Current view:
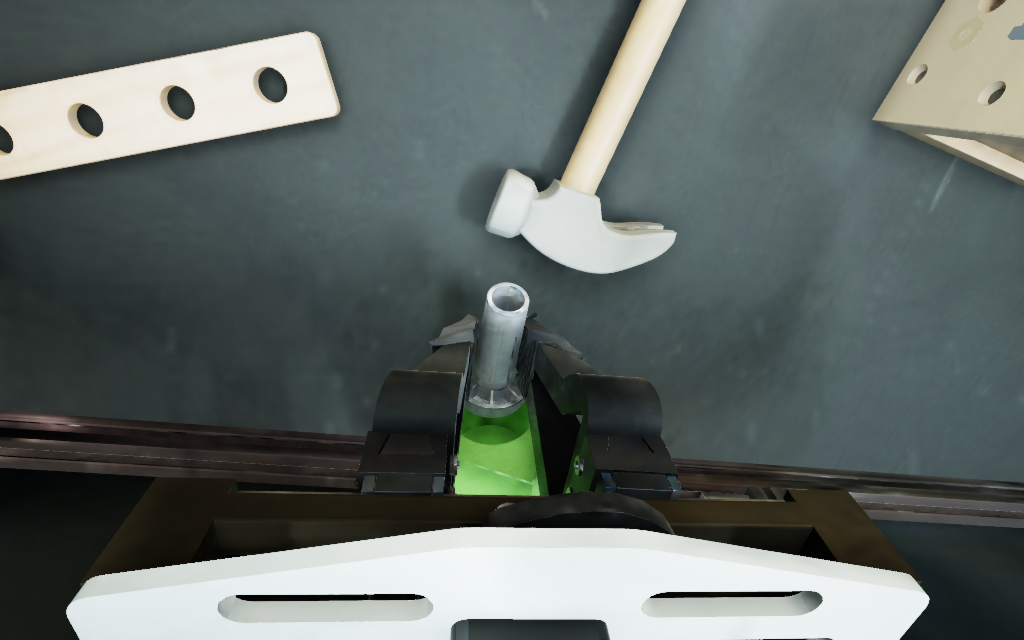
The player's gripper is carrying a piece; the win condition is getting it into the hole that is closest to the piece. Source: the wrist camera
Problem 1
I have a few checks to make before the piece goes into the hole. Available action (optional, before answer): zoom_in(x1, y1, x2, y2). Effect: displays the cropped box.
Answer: zoom_in(370, 200, 640, 470)
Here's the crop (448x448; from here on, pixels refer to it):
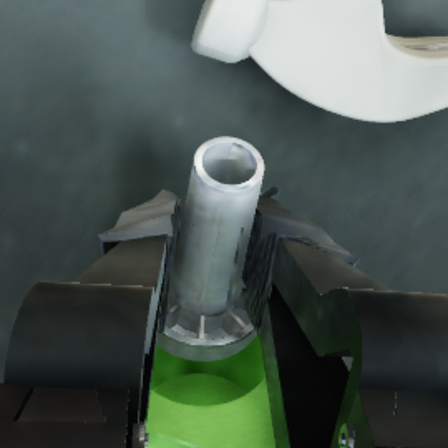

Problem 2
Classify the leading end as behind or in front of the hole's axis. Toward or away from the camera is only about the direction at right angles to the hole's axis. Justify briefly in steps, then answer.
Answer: Leading end at [200, 305], hole at [202, 345]
Gap along the axis ≈ 3.4 mm
Pushed straight in, it lands at [199, 314]
Its miss has a component of 31.2 px away from the viewer
Scale that way ≈ 3.14 px/mm
Offset = 31.2 / 3.14 = 9.9 mm
Final answer: behind

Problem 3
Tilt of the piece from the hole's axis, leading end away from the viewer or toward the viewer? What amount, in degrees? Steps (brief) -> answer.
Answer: If it were straight, the piece would be seen about 42° from end-on
It's seen about 30° from end-on
Its rear end leans 42 - 30 = 12° toward the viewer, so its leading end points away from the viewer
Final answer: away, 12°
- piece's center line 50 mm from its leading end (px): [225, 180]
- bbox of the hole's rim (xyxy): [129, 293, 273, 405]
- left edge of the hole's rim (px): [130, 343]
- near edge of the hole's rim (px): [199, 406]
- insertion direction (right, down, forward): [-0.05, 0.76, 0.65]
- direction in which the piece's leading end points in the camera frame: [-0.14, 0.60, 0.79]
